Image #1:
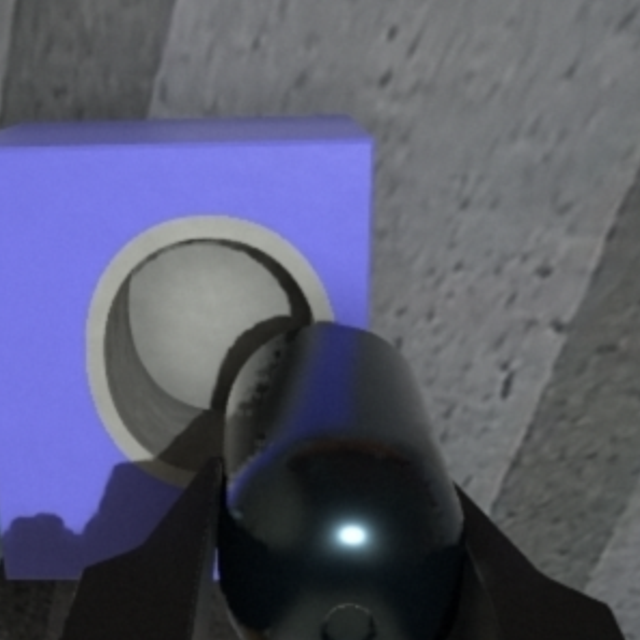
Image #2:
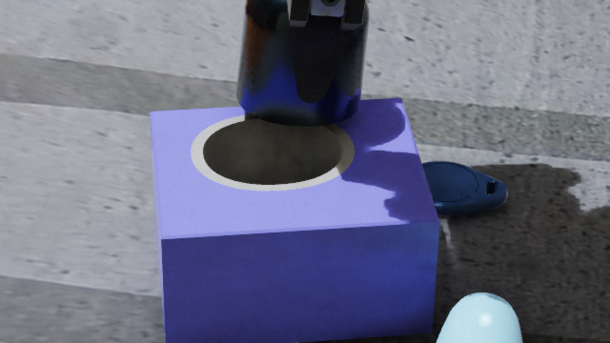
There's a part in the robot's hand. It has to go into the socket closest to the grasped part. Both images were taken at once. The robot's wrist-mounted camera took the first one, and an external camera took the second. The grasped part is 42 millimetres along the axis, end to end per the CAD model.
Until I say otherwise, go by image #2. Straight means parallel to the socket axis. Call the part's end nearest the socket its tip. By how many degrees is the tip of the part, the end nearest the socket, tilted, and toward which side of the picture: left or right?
5° to the left

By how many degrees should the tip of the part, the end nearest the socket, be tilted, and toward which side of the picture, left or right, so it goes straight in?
5° to the right

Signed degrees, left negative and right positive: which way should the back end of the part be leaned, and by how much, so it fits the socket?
-5°

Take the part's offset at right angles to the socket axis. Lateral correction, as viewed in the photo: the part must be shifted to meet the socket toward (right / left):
Left

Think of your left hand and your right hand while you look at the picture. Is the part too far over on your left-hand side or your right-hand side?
It's too far over on the right-hand side.

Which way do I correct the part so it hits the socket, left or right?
left

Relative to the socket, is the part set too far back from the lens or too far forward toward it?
Too far back from the lens, 18.9 mm.
